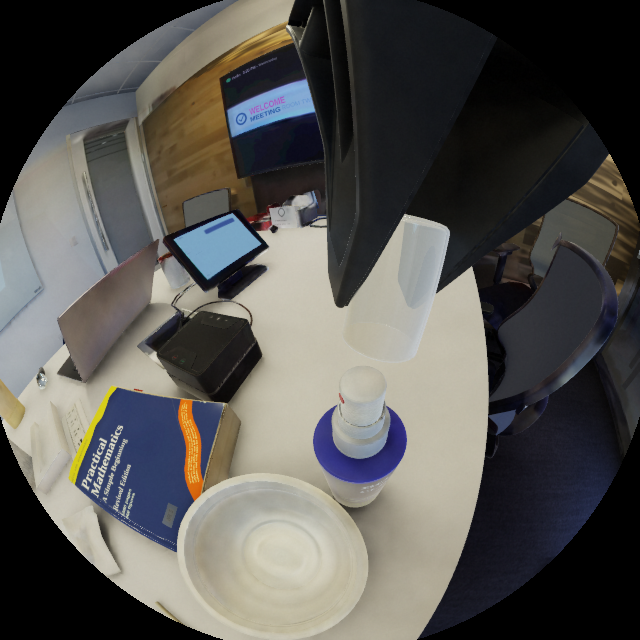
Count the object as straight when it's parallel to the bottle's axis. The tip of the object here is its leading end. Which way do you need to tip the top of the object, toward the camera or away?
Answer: toward
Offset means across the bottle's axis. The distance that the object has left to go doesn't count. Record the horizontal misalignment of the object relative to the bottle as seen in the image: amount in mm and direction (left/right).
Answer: 4.5 mm right
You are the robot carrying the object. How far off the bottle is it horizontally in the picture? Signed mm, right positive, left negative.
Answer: +4.5 mm
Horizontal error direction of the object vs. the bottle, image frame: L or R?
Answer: R
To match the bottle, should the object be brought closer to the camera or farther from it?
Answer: Farther
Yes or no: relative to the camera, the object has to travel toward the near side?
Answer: No
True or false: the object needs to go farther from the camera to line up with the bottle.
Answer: True
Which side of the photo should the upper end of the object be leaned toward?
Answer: The left.
